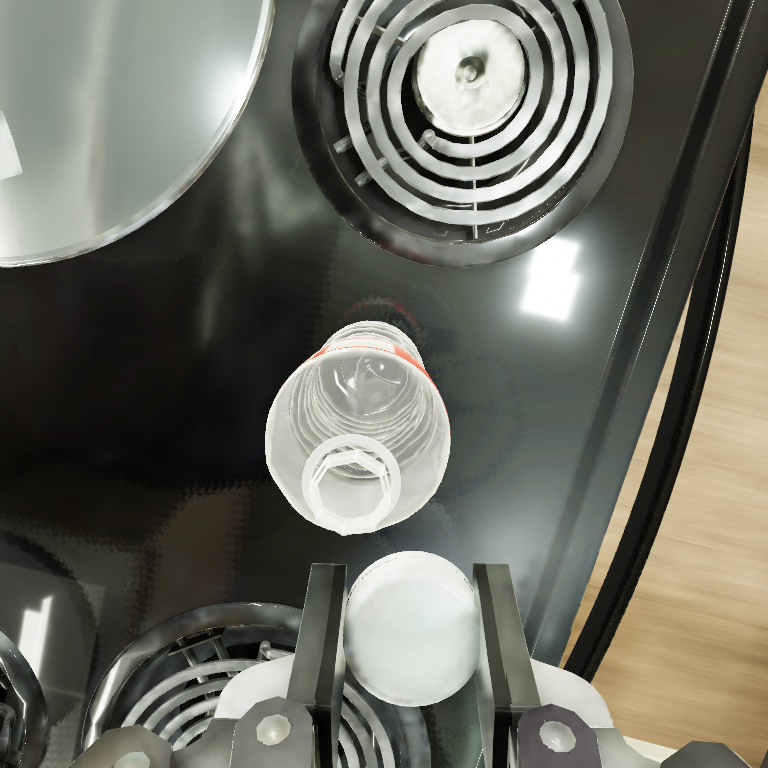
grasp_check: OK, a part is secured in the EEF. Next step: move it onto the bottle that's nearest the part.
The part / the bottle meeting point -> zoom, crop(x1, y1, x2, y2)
crop(170, 280, 570, 680)
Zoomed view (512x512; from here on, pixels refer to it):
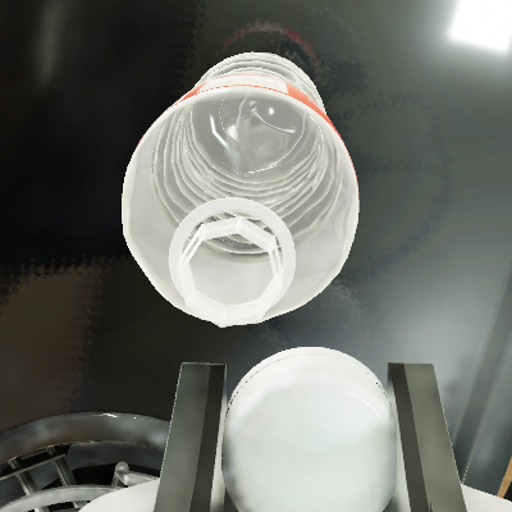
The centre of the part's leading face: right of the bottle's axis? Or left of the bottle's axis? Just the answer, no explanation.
right
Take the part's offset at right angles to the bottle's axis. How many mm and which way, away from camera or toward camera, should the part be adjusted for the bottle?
8.5 mm toward the camera.
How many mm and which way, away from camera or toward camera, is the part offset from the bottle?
8.5 mm away from the camera.
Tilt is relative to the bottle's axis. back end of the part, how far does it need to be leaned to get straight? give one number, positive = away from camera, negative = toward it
+8°
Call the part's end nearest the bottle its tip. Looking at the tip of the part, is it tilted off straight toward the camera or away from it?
Away
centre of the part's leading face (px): x=309, y=429
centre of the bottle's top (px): x=230, y=278
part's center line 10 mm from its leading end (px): x=309, y=457
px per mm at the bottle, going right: 4.7
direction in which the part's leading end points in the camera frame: [0.04, -0.05, 1.00]
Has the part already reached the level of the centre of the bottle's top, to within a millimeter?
no
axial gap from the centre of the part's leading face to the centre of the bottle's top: 4.18 cm
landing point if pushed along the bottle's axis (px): x=305, y=320
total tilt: 8 deg
